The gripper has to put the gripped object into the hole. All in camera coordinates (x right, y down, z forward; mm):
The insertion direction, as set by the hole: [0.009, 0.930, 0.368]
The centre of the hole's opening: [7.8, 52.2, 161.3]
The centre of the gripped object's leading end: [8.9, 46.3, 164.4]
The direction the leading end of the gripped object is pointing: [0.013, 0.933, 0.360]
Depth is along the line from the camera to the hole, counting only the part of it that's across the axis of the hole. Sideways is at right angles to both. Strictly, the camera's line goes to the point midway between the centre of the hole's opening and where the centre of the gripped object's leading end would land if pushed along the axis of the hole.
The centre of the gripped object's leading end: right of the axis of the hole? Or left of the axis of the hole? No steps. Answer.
right
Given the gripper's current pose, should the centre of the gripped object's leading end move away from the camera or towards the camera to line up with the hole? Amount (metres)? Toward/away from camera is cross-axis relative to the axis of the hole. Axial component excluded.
0.0051 m towards
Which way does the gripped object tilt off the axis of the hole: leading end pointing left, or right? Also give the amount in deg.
0°
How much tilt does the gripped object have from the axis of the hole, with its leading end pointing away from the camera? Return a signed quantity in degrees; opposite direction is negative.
0
